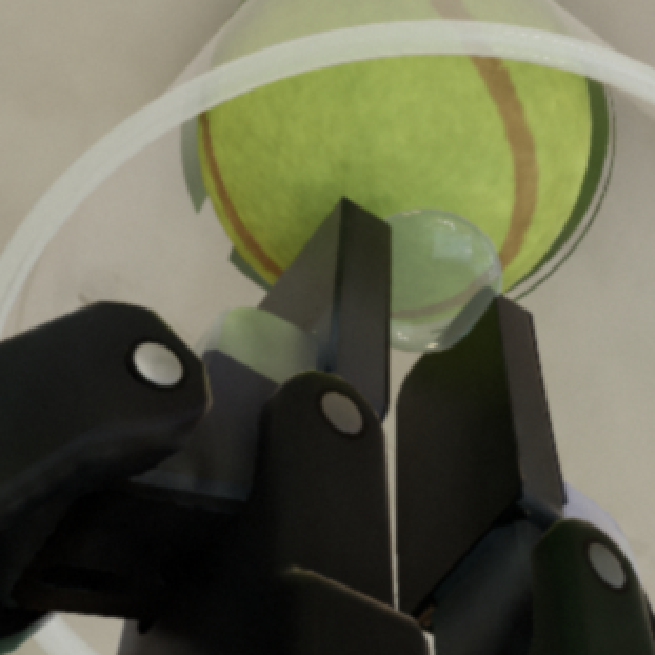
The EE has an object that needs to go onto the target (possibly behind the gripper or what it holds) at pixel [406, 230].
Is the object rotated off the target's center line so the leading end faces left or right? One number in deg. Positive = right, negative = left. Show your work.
Leading end at [422, 268]
10 mm back along its center line: [425, 313]
If it were straight, that would be at [428, 315]
The difference has a component of 2.6 px left
At about 7.93 px/mm, that's 2.6 / 7.93 = 0.3 mm
Its tail end leans asin(0.3 / 10) = 2° that way, so its leading end points right
So: 2
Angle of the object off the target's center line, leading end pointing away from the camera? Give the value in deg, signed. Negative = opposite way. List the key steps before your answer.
Leading end at [422, 268]
10 mm back along its center line: [425, 313]
If it were straight, that would be at [428, 315]
The difference has a component of 2.2 px closer to the camera
At about 6.66 px/mm, that's 2.2 / 6.66 = 0.3 mm
Its tail end leans asin(0.3 / 10) = 2° that way, so its leading end points farther from the camera
So: 2
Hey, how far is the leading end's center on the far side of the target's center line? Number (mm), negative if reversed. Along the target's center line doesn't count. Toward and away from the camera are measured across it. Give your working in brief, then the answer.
Leading end at [422, 268], target at [406, 230]
Gap along the axis ≈ 5.9 mm
Pushed straight on, it lands at [420, 242]
Its miss has a component of 13.4 px farther from the camera
Scale that way ≈ 6.18 px/mm
Offset = 13.4 / 6.18 = 2.2 mm
So: 2.2
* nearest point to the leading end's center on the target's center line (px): [408, 255]
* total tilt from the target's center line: 3°
